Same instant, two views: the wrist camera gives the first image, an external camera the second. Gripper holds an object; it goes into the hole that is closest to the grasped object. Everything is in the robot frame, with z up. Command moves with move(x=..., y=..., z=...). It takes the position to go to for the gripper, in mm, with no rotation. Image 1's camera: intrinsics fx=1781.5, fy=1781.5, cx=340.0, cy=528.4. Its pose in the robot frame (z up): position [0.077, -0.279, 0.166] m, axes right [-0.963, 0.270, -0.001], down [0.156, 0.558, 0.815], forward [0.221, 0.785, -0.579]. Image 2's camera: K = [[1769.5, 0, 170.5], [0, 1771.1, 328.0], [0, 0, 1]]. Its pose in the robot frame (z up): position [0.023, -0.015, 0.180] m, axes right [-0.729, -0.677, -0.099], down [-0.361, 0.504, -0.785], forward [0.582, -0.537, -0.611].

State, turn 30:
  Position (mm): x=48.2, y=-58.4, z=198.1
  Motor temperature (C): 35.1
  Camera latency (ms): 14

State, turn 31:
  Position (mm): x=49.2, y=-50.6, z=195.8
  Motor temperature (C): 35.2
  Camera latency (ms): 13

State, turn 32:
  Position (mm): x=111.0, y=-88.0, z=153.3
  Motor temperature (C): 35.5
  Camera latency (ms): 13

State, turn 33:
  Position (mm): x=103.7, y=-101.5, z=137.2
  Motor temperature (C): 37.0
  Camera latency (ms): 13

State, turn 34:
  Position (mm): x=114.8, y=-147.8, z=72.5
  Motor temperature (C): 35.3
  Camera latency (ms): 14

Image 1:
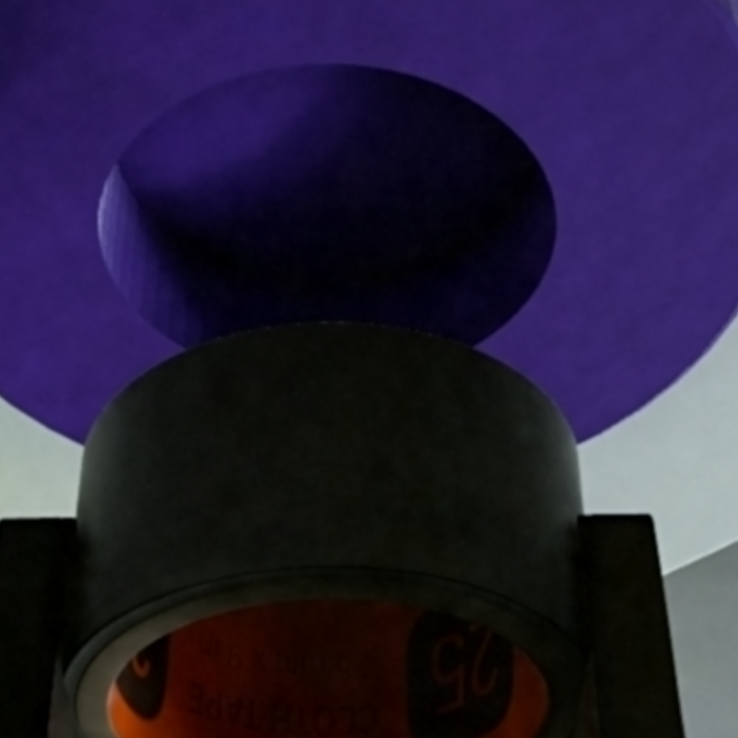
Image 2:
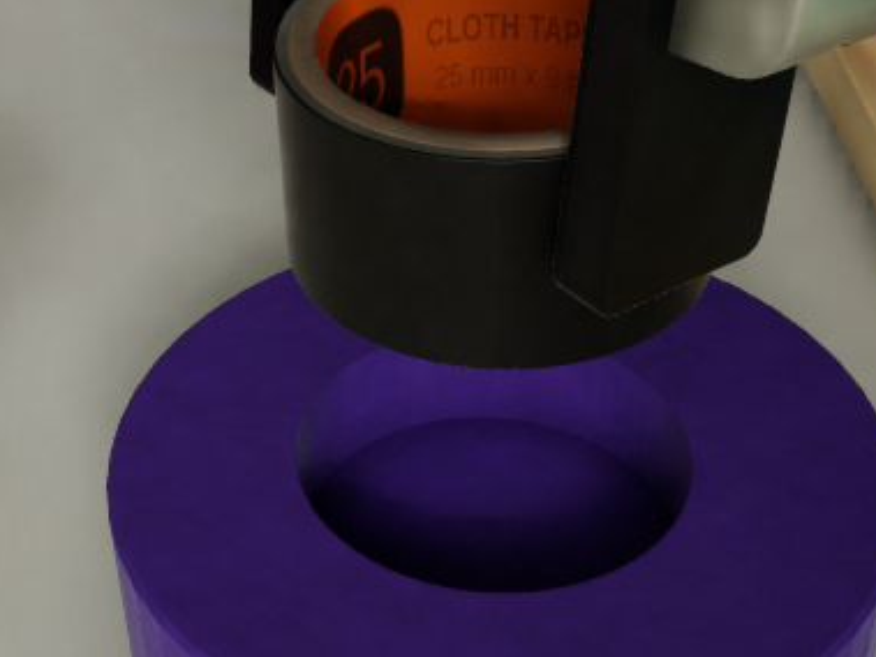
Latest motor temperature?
35.3 C

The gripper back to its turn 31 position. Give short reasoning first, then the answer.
Now at x=114.8, y=-147.8, z=72.5
Move by x=-65.6, y=97.2, z=123.3
x: 114.8 - 65.6 = 49.2
y: -147.8 + 97.2 = -50.6
z: 72.5 + 123.3 = 195.8
Final answer: move(x=49.2, y=-50.6, z=195.8)

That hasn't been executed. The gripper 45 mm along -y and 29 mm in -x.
move(x=85.8, y=-192.8, z=72.5)

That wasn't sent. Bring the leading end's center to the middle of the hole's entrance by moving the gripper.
move(x=115.2, y=-147.8, z=40.9)
